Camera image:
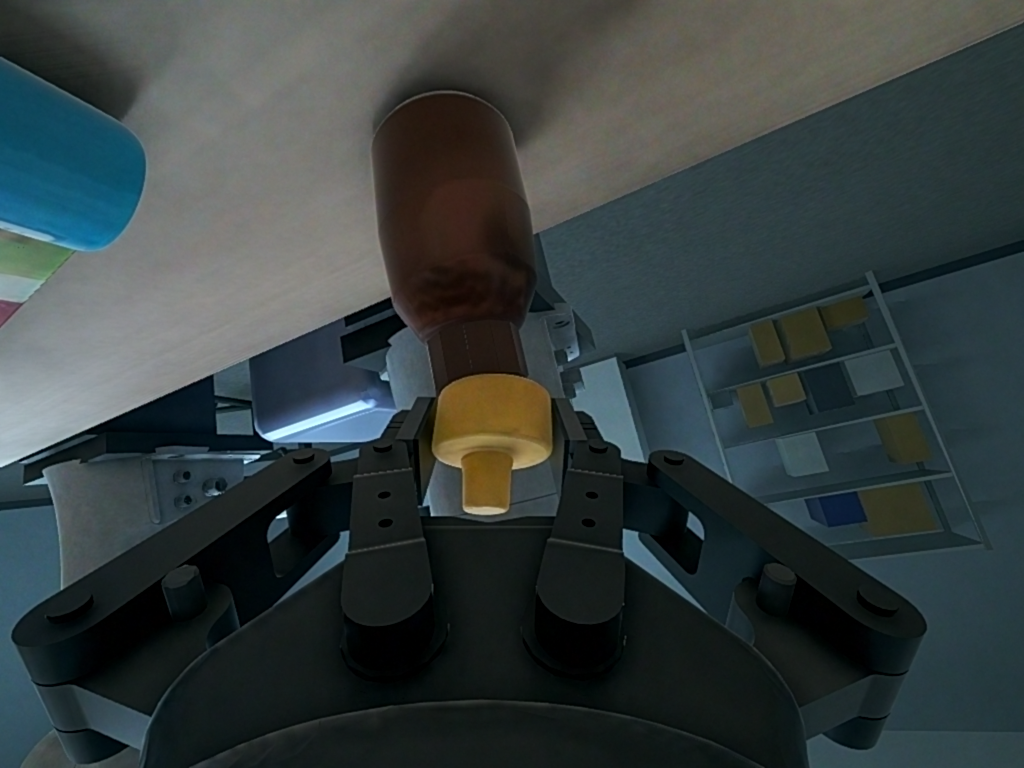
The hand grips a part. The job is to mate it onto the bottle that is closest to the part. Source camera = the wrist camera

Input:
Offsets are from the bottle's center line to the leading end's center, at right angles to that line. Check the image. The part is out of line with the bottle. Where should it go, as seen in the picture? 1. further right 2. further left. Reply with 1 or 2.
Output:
2
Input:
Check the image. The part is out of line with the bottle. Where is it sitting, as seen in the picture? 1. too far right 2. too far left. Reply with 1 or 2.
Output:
1
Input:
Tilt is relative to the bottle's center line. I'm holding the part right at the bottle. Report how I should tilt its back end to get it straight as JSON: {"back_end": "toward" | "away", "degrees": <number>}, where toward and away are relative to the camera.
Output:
{"back_end": "away", "degrees": 14}
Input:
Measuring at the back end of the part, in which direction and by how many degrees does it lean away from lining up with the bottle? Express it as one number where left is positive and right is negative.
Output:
+11°
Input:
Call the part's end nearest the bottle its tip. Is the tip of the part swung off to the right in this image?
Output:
Yes.
